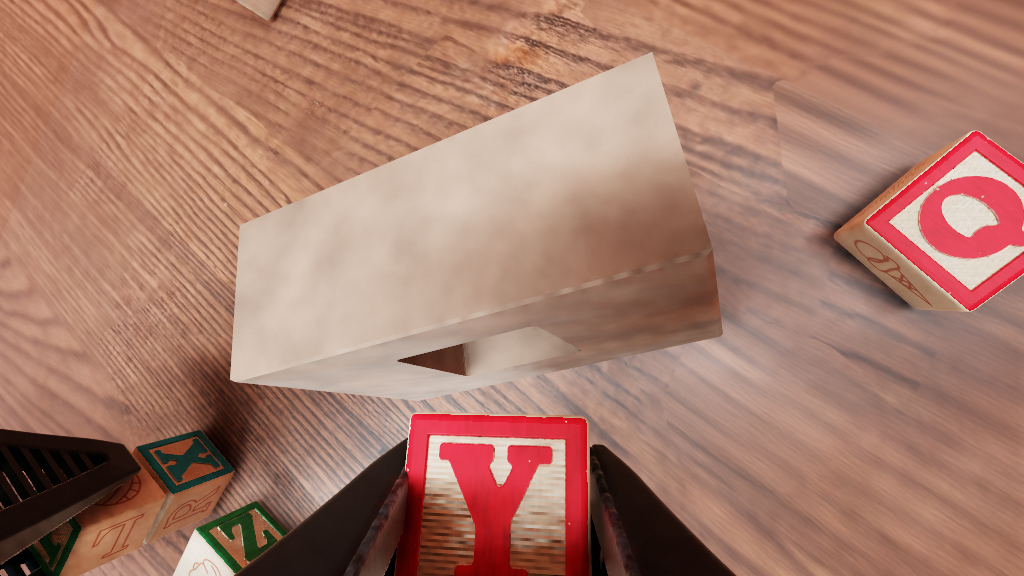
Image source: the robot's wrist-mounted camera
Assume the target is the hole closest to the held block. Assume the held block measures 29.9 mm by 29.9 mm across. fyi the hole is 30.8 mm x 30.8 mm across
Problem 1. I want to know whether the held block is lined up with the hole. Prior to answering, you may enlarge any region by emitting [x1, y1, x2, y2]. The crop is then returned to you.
[300, 176, 700, 576]
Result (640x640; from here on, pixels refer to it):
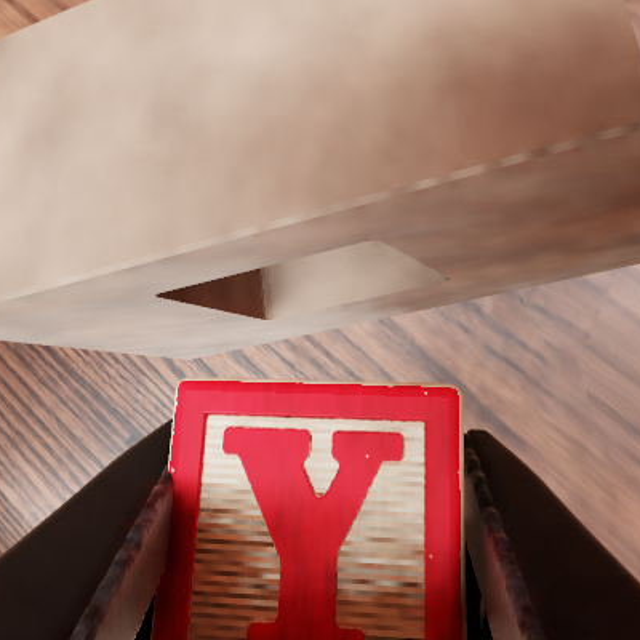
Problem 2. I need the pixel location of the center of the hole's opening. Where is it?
[313, 287]
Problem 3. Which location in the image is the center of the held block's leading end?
[334, 389]
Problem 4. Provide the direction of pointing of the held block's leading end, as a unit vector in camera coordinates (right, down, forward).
[0.04, -0.94, 0.33]
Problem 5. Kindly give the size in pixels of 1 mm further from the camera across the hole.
1.6
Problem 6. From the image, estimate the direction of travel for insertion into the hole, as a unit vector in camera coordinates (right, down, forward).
[-0.14, -0.93, 0.34]
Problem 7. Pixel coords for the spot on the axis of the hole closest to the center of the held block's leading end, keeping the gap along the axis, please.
[326, 396]
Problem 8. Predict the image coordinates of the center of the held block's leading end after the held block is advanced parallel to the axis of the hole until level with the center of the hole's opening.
[318, 271]
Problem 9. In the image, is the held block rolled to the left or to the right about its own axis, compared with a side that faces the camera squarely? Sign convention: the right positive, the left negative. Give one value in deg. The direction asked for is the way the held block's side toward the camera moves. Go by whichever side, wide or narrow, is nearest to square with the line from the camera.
-8
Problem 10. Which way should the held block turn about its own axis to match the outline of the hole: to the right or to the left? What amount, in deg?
Left, 17°
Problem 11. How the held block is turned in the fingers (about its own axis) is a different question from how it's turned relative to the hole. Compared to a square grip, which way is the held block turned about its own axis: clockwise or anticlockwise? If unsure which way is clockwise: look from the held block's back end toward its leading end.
Anticlockwise
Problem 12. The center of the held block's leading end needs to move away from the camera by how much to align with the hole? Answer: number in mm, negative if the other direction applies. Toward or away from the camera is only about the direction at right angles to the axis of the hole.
8
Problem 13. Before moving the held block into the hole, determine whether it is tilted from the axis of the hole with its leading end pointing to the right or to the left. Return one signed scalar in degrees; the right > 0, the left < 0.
10
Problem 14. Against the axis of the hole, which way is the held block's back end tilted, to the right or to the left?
Left
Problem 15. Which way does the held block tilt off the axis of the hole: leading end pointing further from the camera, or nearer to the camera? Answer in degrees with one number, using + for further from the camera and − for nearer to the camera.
-1
